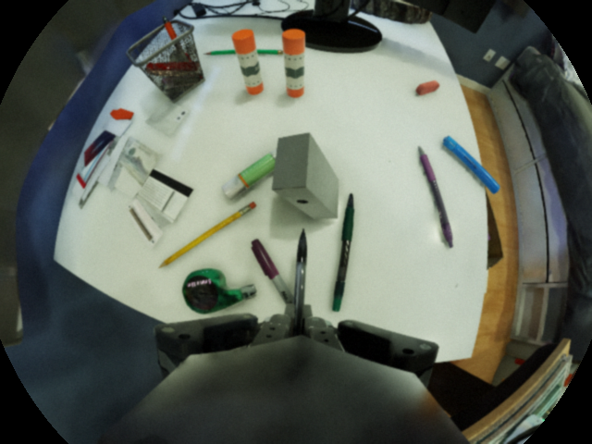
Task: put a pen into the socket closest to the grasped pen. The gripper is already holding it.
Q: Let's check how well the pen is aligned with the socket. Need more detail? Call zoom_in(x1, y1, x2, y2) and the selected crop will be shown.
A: zoom_in(250, 170, 350, 270)
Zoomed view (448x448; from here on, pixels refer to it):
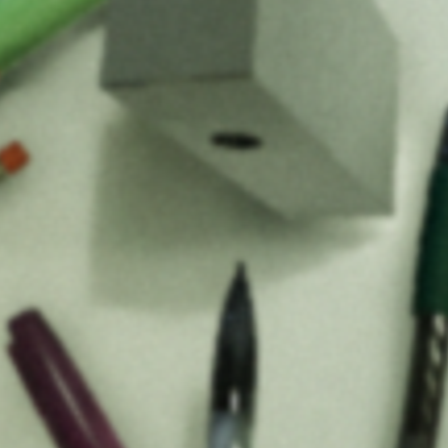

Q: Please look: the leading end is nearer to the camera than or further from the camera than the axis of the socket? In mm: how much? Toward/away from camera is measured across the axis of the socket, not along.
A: Can't tell exactly from this view: somewhere between 2.0 mm nearer and 10.0 mm further. I'd look again from closer, or from another side.

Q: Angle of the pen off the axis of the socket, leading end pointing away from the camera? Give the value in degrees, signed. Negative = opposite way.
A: 7.6

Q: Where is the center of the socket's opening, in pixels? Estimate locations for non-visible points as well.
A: [236, 141]

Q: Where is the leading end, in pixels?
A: [241, 262]

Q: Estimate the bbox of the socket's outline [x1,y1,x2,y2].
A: [210, 133, 261, 148]

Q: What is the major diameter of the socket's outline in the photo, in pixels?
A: 52

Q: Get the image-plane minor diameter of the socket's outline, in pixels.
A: 15

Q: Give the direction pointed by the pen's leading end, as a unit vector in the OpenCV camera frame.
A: [0.07, -0.94, 0.33]

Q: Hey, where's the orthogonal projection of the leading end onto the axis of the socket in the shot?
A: [227, 259]

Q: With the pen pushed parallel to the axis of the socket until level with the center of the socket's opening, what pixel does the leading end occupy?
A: [249, 146]

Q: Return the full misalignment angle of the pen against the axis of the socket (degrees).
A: 7.6
